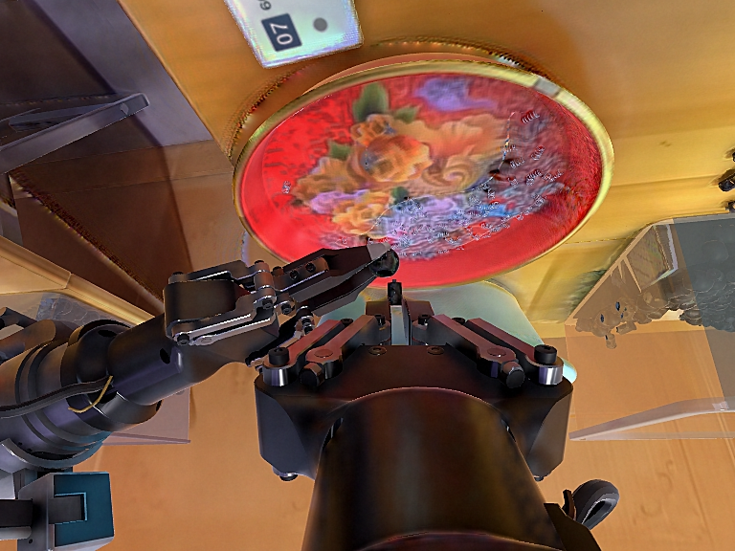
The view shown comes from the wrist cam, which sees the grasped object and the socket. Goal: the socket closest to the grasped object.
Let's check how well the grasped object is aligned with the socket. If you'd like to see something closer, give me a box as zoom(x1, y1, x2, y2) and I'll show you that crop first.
zoom(350, 230, 450, 330)
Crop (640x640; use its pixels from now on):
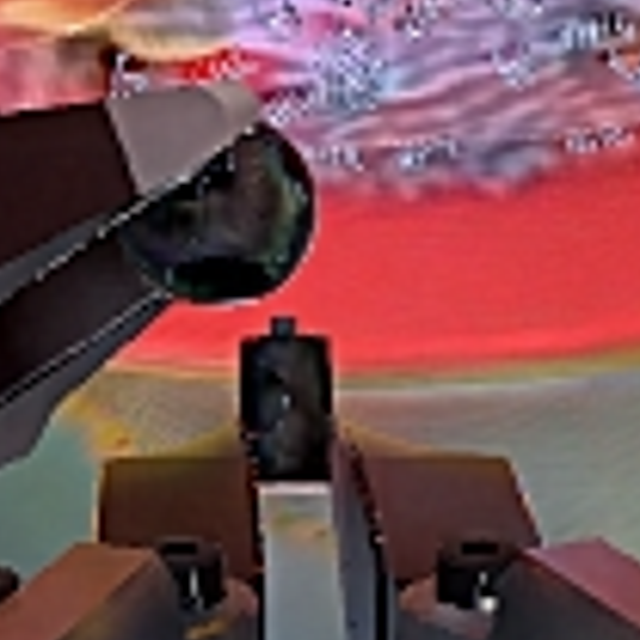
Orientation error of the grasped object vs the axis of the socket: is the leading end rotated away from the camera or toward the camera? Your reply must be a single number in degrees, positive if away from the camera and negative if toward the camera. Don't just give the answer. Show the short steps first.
If it were straight, the grasped object would be seen about 65° from end-on
It's seen about 82° from end-on
Its back end leans 82 - 65 = 17° away from the camera, so its leading end points toward the camera
Answer: -17
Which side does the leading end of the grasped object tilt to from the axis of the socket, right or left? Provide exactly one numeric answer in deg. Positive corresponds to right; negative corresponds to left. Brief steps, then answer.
Leading end at (284, 317)
10 mm back along its center line: (286, 428)
If it were straight, that would be at (287, 420)
The difference has a component of 1.1 px left
At about 11.44 px/mm, that's 1.1 / 11.44 = 0.1 mm
Its back end leans asin(0.1 / 10) = 1° that way, so its leading end points right
Answer: 1
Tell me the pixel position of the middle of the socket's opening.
(218, 278)
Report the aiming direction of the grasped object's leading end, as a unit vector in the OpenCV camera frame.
[-0.01, -0.99, 0.16]
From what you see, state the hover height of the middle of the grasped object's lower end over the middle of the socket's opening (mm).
3.0 mm
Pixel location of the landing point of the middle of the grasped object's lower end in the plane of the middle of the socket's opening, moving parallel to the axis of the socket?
(282, 286)
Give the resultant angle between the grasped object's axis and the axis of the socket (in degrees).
16°
